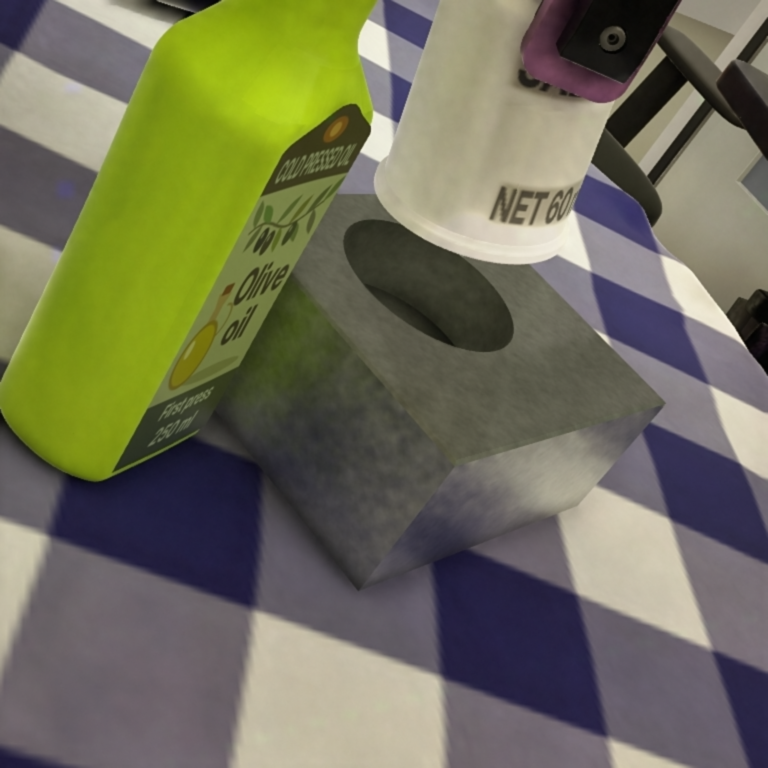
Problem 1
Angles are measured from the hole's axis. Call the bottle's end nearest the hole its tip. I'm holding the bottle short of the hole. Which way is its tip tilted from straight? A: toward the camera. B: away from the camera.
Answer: B
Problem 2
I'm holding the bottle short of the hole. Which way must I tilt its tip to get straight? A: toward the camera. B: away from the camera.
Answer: A
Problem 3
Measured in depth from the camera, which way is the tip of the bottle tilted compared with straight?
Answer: Away from the camera
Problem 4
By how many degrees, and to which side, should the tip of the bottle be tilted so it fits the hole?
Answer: 13° to the left
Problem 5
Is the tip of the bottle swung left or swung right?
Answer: It's swung right.
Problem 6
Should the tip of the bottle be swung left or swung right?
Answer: It should be swung left.
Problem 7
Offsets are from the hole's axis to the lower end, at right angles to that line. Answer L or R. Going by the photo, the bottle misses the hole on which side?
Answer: L
